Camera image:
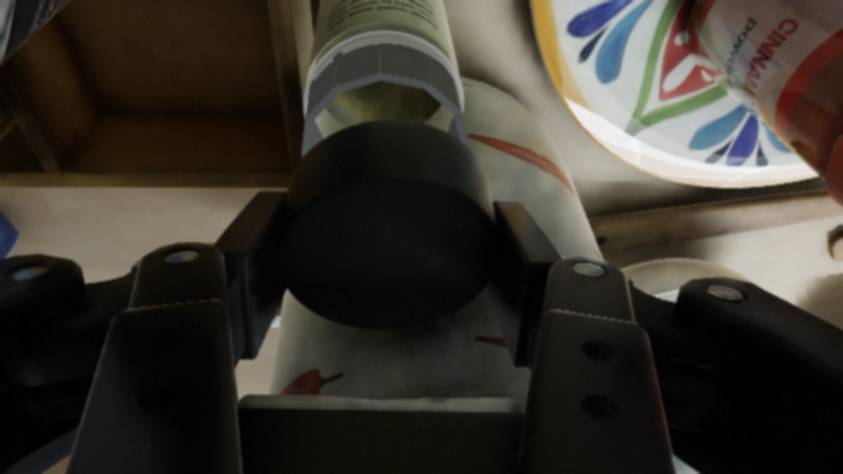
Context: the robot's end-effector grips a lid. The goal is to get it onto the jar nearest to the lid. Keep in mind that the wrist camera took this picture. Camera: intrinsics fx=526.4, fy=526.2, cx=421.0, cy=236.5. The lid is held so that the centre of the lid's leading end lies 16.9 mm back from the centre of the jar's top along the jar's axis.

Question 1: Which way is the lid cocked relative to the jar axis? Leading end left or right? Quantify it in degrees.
right, 0.3°
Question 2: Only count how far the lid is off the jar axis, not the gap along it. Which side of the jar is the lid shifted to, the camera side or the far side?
The far side, 4.3 mm.
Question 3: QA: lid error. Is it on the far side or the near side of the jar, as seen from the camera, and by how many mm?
Far side, 4.3 mm
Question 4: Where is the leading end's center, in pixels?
(389, 206)
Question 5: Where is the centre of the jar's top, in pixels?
(386, 151)
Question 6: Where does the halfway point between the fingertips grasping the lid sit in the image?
(391, 232)
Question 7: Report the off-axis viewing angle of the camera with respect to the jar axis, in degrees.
35.5°
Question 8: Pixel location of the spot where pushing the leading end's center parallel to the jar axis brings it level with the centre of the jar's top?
(387, 164)
